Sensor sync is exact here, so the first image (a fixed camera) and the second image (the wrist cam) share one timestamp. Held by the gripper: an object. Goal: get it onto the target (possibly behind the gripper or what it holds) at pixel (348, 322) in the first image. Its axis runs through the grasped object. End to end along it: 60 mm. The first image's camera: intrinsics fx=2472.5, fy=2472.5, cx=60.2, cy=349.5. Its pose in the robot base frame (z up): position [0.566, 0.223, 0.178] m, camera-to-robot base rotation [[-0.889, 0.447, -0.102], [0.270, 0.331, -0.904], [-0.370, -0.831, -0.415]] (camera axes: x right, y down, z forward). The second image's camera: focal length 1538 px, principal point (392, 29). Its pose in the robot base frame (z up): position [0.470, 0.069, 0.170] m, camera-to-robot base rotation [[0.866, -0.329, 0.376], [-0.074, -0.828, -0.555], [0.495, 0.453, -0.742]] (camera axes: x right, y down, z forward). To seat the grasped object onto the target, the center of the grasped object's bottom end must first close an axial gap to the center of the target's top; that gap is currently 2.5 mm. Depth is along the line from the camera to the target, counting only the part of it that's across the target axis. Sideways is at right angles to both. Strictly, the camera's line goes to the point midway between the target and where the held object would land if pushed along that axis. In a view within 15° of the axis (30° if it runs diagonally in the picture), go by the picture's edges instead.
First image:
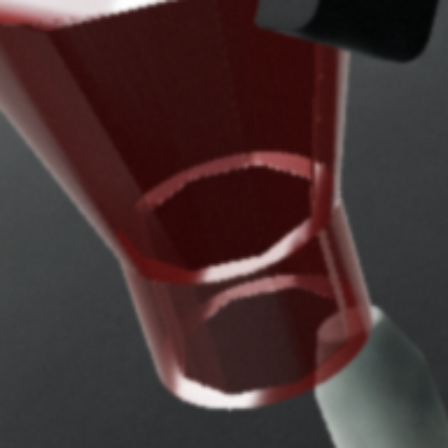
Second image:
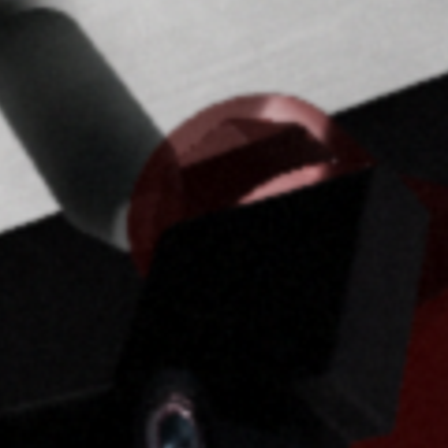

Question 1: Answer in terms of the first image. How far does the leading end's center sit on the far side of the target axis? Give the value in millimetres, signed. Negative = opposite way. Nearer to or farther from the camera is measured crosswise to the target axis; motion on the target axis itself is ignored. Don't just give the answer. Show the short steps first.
The first image: leading end at (264, 340), target at (348, 322)
The second image: leading end at (245, 205), target at (147, 221)
Let g be the gap along the axis, d the offset away from the first image's camera, and s the offset to the right in the first image
s ≈ -10.2 mm
In the first image it looks 1.6 mm out along the axis: 0.9 g + 0.45 d + 0.01 s = 1.6
In the second image it looks 9.5 mm across the axis (right is positive): -0.49 d - 0.87 s = 9.5
Solving: g = 2.5 mm, d = -1.3 mm
So: -1.3
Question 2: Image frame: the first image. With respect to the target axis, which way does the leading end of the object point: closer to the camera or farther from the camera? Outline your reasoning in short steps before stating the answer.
Leading end at (264, 340)
30 mm back along its center line: (199, 131)
If it were straight, that would be at (176, 123)
The difference has a component of 12.9 px closer to the camera
At about 3.14 px/mm, that's 12.9 / 3.14 = 4.1 mm
Its back end leans asin(4.1 / 30) = 8° that way, so its leading end points farther from the camera
So: Farther
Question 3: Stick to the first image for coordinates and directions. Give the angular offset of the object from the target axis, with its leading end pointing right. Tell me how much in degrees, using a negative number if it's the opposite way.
-4
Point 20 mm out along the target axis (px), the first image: (293, 179)
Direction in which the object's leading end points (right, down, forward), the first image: [0.29, 0.79, 0.54]
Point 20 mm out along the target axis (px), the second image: (225, 332)
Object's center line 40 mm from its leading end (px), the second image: (411, 402)
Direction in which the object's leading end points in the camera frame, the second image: [-0.44, -0.34, 0.83]
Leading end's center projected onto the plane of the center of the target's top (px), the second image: (235, 192)
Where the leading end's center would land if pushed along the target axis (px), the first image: (271, 357)
